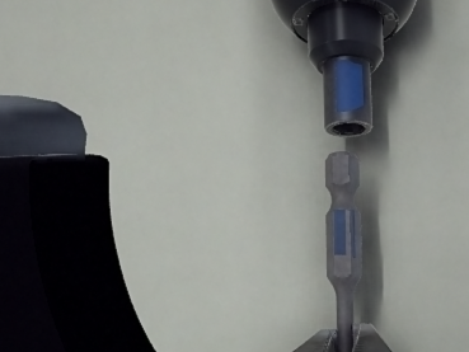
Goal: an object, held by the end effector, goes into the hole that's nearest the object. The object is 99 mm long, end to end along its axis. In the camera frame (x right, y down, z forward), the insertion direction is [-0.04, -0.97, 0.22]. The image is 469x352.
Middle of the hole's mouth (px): [348, 129]
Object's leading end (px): [341, 154]
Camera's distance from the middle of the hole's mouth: 13.1 cm
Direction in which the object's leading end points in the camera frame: [-0.03, -0.98, 0.21]
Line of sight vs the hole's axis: 70°
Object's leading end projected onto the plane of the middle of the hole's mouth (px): [341, 126]

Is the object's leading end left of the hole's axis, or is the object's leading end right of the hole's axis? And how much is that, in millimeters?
Left, 1.6 mm

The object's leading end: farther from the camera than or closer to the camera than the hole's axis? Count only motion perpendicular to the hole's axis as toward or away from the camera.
Closer

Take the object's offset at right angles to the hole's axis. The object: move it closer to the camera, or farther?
Farther
